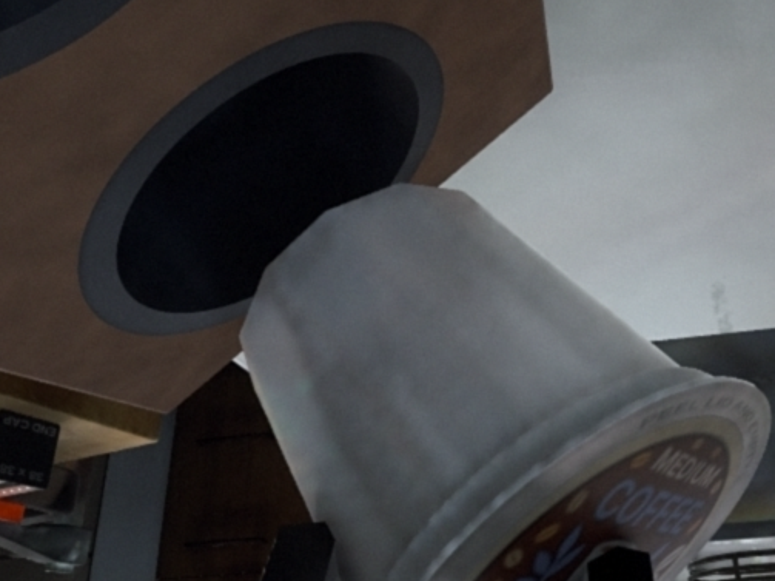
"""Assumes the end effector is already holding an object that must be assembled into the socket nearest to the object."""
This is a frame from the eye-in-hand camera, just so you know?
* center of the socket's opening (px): (282, 193)
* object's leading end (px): (374, 300)
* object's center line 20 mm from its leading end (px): (455, 402)
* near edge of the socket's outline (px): (212, 110)
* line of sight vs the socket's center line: 60.6 deg
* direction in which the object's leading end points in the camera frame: [-0.57, -0.60, 0.57]
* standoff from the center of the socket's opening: 18.2 mm
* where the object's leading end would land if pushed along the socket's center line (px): (293, 204)
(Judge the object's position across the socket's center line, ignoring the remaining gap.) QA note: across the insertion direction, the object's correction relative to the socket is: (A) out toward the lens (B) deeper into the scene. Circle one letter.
A
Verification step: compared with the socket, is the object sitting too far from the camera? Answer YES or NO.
YES
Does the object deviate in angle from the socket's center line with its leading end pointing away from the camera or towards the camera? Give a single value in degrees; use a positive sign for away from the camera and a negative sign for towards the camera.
+19.6
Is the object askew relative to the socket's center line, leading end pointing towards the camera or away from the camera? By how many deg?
19.6 deg away
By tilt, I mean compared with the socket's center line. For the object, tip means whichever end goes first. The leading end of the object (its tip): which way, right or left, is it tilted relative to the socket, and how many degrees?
Right, 1.7°
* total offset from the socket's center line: 4.4 mm
